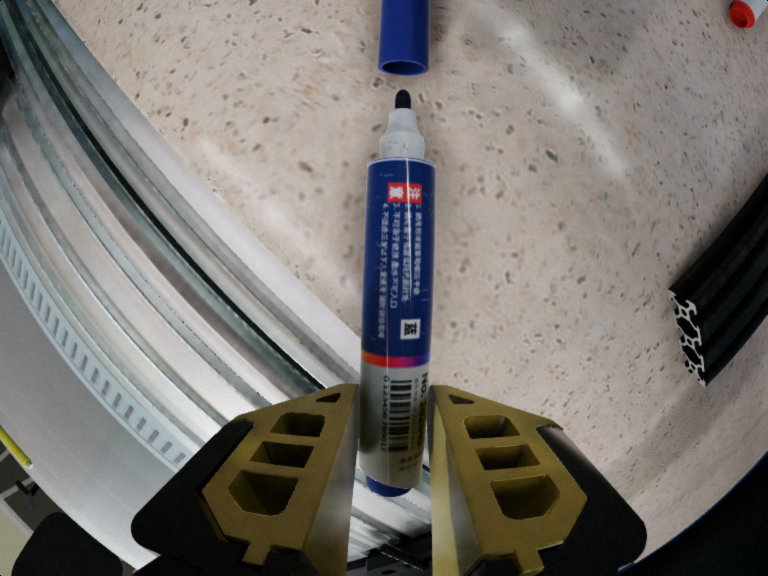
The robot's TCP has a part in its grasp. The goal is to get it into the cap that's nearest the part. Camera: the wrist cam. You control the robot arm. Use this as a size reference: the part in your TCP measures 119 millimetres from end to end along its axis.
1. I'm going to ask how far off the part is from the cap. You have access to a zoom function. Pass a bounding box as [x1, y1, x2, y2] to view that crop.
[330, 0, 550, 220]
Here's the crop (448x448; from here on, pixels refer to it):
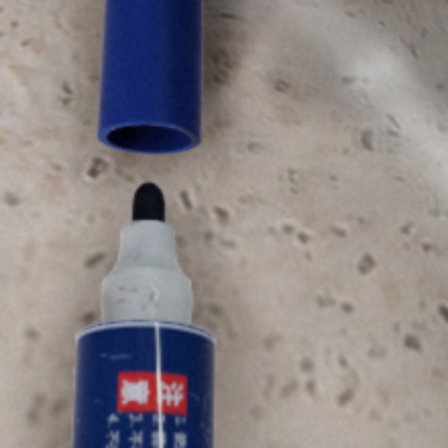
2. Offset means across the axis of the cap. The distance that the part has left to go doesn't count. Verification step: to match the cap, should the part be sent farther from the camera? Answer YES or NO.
YES
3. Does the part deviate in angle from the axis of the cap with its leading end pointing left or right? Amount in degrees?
left, 1°
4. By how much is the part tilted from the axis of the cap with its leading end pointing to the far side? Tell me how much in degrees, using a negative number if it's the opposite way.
14
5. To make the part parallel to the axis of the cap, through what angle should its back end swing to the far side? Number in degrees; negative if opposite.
14
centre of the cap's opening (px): x=149, y=139
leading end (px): x=149, y=183
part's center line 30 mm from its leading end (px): x=144, y=383
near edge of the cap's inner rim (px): x=149, y=125
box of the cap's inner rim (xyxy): [107, 125, 191, 151]
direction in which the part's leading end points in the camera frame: [0.03, -1.00, -0.09]
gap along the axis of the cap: 8.7 mm
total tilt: 14°
